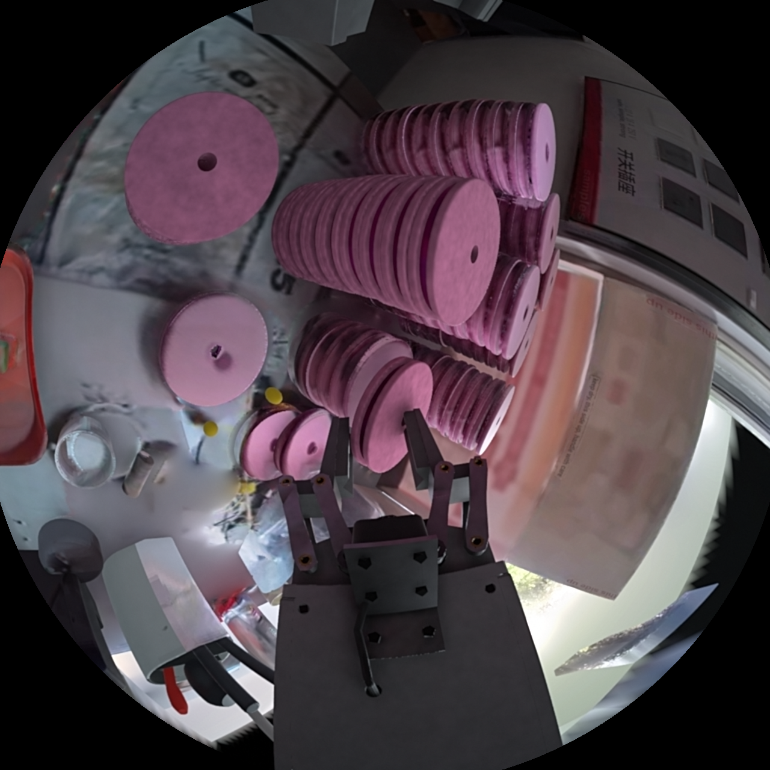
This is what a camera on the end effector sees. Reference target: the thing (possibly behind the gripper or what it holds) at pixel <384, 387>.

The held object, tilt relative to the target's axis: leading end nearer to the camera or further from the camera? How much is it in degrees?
nearer, 1 deg

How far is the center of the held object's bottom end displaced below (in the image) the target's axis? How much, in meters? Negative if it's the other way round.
0.0153

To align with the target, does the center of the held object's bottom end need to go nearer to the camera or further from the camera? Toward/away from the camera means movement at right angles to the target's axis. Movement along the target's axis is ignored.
further

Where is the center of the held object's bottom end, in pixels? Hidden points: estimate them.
[387, 411]

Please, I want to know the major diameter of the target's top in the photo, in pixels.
102 px

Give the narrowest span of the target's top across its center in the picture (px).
51 px

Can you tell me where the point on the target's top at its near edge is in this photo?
[358, 371]

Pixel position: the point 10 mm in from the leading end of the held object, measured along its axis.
[398, 416]

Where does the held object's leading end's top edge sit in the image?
[411, 359]

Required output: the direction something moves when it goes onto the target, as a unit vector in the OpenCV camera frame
[-0.76, -0.41, 0.50]

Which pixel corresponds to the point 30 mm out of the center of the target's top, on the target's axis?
[412, 403]

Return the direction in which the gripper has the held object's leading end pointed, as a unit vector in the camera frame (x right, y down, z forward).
[-0.82, -0.33, 0.47]

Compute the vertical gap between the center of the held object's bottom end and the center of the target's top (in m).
0.0248 m

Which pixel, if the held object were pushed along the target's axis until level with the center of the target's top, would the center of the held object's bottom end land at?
[363, 397]

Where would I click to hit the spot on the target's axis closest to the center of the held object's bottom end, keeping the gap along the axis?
[406, 400]

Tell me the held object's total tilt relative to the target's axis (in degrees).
6 deg

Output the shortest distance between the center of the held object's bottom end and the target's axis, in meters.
0.0257 m
